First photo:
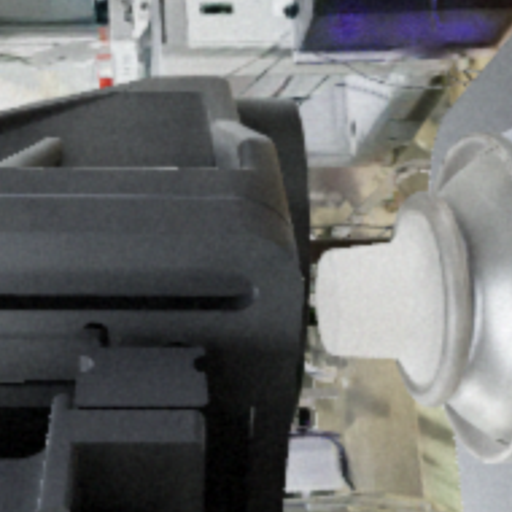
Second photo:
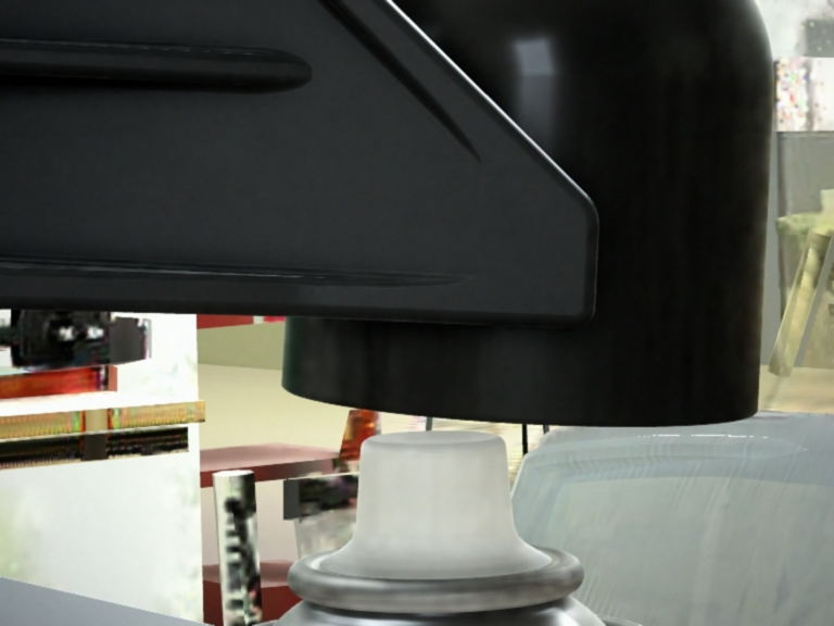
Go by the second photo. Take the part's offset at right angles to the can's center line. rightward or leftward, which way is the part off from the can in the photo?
rightward
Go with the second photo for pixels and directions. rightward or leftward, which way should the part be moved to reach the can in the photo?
leftward
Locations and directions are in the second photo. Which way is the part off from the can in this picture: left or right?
right
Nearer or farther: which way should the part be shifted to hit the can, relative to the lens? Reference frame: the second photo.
Farther
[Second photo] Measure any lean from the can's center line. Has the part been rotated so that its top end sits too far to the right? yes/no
yes
